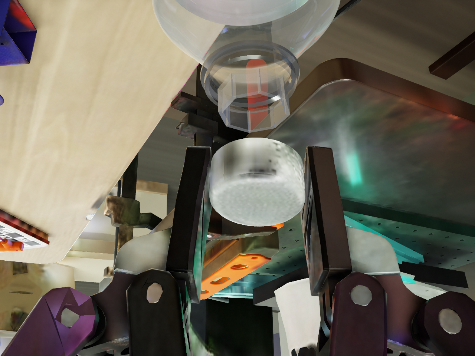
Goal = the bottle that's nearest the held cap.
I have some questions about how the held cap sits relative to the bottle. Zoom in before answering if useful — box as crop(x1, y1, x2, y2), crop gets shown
crop(190, 70, 360, 240)
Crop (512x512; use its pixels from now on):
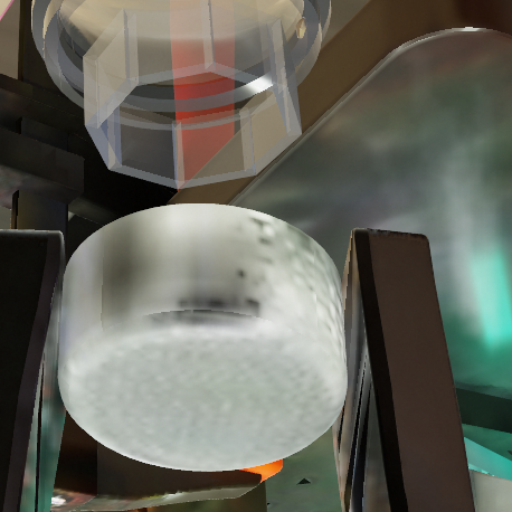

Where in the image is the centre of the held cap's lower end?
[202, 295]

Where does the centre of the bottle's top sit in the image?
[194, 129]

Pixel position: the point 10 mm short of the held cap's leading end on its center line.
[200, 387]

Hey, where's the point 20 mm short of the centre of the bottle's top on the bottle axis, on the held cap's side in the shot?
[206, 310]

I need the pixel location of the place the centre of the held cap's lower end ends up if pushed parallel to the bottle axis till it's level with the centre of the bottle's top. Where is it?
[191, 130]

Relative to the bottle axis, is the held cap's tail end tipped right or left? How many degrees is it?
left, 4°

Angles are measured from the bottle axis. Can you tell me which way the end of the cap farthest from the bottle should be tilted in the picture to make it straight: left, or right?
Right

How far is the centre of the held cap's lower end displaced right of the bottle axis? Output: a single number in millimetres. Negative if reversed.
-0.3

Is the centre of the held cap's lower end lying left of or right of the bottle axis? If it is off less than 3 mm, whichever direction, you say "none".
none

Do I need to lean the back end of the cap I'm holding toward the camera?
No.

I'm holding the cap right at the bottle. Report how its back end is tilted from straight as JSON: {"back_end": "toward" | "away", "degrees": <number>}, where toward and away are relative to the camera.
{"back_end": "toward", "degrees": 8}
